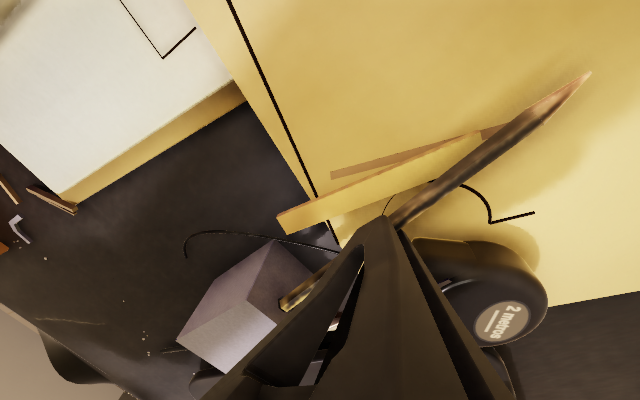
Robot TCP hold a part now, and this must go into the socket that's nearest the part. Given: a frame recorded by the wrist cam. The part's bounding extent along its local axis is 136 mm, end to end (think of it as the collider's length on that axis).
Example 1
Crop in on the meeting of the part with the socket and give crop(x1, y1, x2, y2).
crop(250, 260, 350, 360)
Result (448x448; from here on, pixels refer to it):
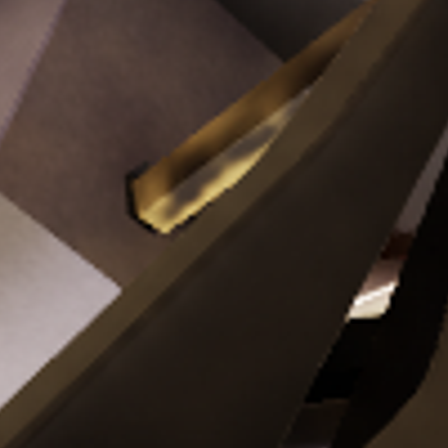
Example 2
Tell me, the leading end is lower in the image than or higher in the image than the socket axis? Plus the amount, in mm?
lower, 0.7 mm
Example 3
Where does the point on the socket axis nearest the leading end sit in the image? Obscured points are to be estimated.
(160, 192)
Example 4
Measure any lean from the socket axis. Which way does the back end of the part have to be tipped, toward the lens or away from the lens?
Away from the lens
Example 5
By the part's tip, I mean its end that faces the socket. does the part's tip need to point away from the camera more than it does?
no
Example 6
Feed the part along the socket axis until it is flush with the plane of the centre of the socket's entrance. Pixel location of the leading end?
(147, 205)
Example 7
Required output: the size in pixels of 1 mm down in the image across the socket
9.5
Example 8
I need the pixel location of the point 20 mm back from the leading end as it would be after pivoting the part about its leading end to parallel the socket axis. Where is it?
(292, 131)
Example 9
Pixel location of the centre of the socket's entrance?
(150, 197)
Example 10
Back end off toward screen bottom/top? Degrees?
Toward screen top, 7.1°
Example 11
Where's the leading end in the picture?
(157, 200)
